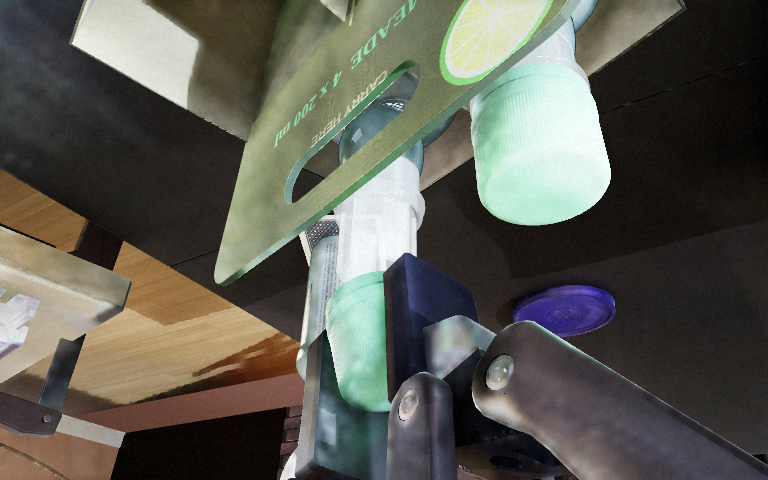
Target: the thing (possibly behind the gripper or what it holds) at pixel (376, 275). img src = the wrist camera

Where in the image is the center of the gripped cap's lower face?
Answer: (375, 305)
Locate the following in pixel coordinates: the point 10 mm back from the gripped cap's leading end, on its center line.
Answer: (384, 337)
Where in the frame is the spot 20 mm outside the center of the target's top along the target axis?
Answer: (373, 349)
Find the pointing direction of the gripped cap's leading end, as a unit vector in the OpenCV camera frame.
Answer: [-0.21, -0.67, 0.71]
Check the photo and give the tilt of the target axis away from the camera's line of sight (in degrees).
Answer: 60 deg
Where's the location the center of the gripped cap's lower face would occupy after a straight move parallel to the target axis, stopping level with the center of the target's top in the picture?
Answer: (376, 276)
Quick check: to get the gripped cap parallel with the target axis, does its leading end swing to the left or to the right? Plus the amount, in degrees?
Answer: Right, 13 deg
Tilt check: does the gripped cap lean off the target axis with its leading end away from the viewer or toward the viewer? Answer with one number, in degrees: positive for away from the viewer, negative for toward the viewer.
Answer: 13
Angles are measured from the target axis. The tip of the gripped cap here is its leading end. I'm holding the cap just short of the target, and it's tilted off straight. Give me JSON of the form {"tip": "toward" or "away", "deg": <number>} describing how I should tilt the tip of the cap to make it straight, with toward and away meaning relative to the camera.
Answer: {"tip": "toward", "deg": 13}
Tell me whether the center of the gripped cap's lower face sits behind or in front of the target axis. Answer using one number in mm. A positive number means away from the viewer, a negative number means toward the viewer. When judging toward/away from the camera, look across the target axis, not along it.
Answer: 0.3
